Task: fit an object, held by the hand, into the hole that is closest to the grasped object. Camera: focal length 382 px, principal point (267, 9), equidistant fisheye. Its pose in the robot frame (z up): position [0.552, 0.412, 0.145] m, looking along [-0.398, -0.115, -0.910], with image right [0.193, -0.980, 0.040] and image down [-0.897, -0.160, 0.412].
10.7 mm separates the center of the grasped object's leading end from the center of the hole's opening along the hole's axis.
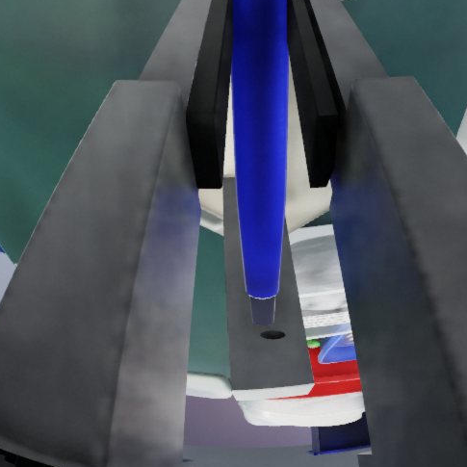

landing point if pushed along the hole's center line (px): (263, 333)
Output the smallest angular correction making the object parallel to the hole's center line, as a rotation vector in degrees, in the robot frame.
[3, -14, 0]
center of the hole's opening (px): (272, 334)
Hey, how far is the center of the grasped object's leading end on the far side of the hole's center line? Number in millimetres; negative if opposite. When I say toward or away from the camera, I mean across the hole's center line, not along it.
0.5
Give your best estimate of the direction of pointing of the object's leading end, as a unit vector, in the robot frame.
[-0.95, -0.18, 0.24]
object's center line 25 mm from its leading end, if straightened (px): (262, 299)
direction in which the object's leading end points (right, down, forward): [0.00, 0.98, 0.18]
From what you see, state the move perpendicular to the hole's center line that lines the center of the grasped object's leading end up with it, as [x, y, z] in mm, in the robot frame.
[0.6, -3.2, 0.6]
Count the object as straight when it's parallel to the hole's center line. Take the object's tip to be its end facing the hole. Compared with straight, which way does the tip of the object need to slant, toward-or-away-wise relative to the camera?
Away from the camera
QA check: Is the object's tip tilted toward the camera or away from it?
The tip is tilted 14° toward the camera.
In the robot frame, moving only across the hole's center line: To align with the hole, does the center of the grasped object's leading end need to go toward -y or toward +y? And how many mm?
3.2 mm -y
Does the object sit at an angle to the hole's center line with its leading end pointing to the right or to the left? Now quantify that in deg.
0 degrees
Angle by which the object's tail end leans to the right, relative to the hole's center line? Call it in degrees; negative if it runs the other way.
0
